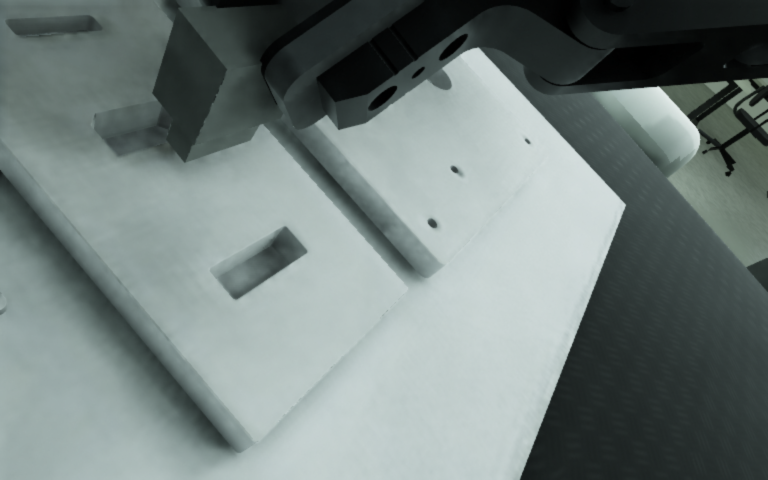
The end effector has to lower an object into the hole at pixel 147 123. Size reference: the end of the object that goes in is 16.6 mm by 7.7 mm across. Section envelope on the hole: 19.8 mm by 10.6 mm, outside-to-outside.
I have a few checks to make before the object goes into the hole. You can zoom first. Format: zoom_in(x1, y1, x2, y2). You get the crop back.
zoom_in(40, 0, 370, 330)
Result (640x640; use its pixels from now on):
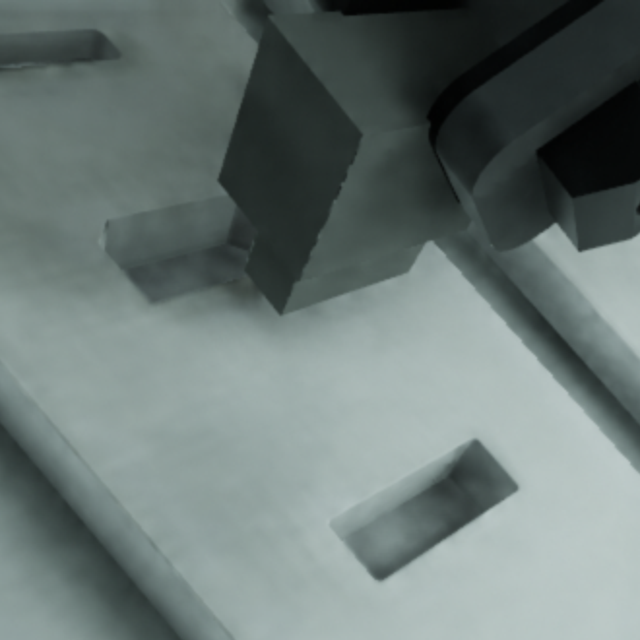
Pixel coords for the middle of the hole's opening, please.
[209, 240]
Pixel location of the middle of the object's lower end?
[326, 263]
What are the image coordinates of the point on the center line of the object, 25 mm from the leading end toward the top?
[413, 78]
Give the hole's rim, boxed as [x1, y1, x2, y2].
[103, 193, 312, 301]
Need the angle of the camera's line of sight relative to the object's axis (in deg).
43.6°
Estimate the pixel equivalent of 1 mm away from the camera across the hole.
6.6
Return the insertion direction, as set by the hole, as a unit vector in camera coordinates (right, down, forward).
[-0.53, 0.52, 0.67]
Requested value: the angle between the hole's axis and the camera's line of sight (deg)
45.3°
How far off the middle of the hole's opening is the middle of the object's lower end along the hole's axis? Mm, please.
7.0 mm
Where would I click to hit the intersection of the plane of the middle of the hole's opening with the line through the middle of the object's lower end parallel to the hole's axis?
[309, 306]
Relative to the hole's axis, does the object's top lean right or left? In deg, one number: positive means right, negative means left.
2.1
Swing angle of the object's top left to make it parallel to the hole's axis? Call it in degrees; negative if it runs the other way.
2.1
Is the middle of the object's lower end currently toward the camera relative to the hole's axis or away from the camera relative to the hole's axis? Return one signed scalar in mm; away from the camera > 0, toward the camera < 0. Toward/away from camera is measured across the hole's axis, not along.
-4.4
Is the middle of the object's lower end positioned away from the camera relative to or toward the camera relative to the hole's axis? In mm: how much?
Toward, 4.4 mm
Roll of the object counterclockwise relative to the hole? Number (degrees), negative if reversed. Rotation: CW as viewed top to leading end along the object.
-0.5
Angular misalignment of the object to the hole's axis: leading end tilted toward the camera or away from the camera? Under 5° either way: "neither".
neither
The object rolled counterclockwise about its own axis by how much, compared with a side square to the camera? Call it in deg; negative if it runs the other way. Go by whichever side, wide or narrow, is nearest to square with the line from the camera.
-35.7
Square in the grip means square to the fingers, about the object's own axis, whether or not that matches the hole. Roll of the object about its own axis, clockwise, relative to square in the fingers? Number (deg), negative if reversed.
-0.3
